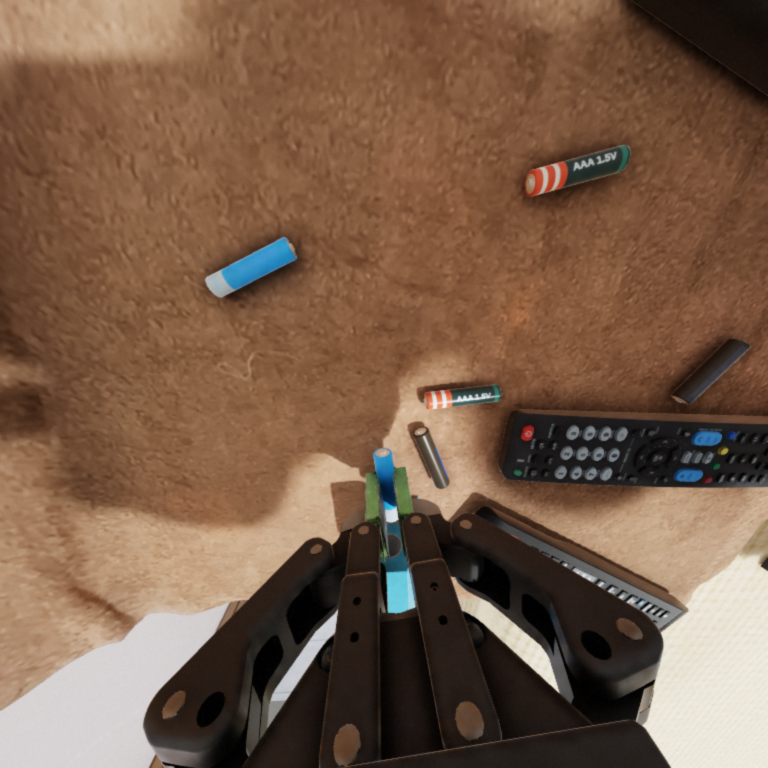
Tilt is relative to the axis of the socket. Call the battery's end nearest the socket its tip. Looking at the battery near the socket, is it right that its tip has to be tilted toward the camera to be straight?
No
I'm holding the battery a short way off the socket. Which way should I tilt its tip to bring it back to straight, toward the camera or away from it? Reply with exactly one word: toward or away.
away
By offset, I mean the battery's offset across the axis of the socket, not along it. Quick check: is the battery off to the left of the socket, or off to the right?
It's off to the right.
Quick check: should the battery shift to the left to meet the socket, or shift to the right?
It should shift to the left.
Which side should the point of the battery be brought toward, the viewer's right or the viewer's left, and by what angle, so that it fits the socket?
The viewer's left, 4°
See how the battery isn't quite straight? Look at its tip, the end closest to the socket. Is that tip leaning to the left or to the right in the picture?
Right
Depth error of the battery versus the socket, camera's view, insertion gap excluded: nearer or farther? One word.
farther
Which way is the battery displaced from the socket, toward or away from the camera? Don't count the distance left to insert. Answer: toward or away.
away
